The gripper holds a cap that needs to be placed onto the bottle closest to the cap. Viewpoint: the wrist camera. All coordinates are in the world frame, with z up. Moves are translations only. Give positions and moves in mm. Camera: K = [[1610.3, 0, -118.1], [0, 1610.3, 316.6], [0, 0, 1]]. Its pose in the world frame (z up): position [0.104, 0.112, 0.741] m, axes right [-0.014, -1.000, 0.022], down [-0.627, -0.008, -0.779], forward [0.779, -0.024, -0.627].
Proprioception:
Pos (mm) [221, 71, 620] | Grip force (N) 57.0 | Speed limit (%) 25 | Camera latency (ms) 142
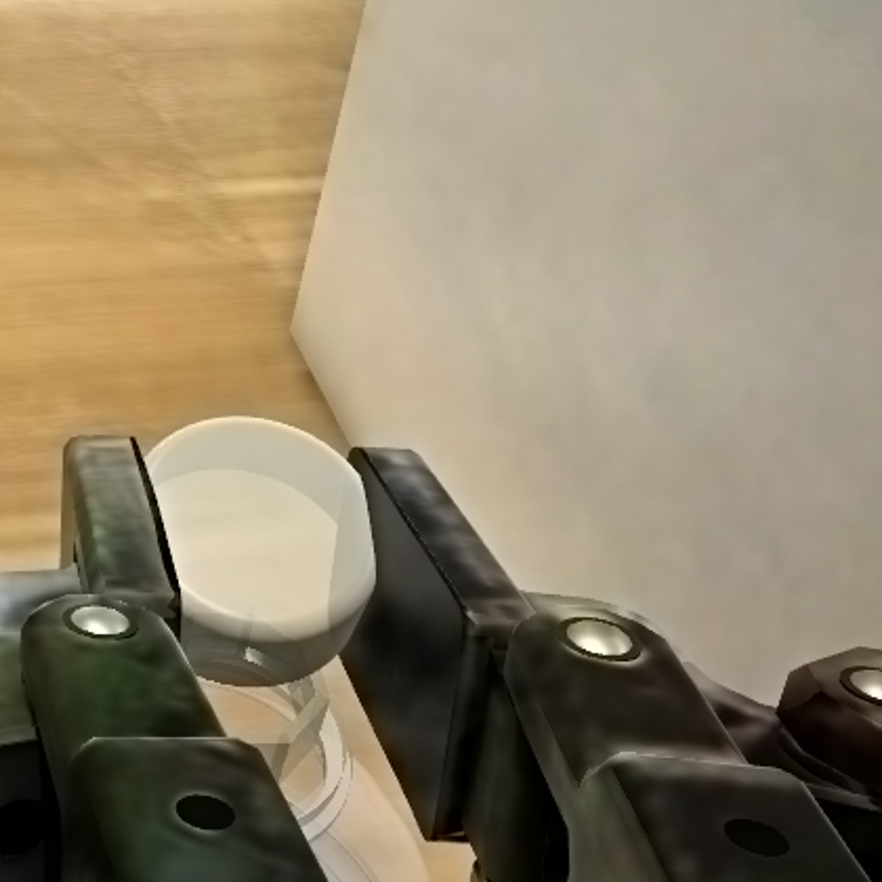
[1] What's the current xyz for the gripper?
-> [221, 71, 620]
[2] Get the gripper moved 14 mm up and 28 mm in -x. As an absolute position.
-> [193, 71, 634]
